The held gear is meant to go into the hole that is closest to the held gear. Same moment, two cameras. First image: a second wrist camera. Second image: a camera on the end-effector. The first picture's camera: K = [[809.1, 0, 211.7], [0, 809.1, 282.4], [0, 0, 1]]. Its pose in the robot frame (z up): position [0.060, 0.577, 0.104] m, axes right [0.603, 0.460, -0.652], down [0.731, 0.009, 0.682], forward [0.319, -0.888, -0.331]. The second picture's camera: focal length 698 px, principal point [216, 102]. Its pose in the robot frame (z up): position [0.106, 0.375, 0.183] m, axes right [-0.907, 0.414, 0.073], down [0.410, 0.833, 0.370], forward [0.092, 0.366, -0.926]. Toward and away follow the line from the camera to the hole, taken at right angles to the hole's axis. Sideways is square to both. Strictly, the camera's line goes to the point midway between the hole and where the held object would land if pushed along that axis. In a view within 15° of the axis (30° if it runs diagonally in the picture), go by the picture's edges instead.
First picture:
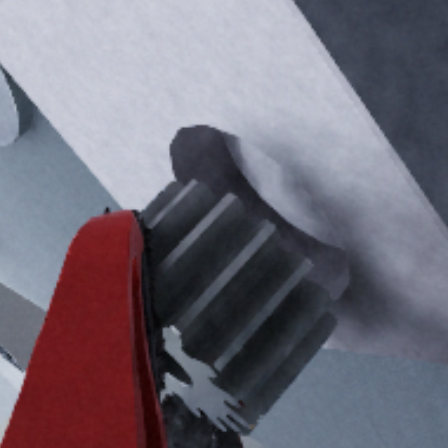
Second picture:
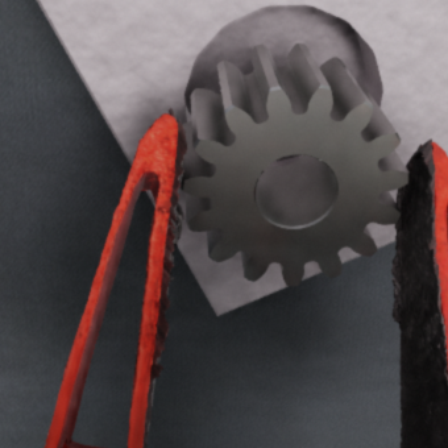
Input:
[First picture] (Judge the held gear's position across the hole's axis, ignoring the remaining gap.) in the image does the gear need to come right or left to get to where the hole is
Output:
left

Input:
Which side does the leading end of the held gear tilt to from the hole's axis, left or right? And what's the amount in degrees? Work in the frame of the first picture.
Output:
left, 1 degree
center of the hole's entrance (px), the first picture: [255, 218]
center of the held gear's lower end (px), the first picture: [248, 261]
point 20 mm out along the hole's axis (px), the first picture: [187, 287]
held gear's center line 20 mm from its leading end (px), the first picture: [179, 336]
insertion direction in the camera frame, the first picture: [0.65, -0.68, 0.33]
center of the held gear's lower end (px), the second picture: [277, 134]
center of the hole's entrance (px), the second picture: [284, 102]
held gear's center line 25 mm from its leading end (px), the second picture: [295, 191]
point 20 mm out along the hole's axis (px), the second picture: [300, 139]
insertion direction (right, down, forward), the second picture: [-0.07, -0.37, 0.93]
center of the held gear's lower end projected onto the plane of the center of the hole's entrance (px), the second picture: [272, 119]
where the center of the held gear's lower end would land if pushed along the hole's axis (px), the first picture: [275, 233]
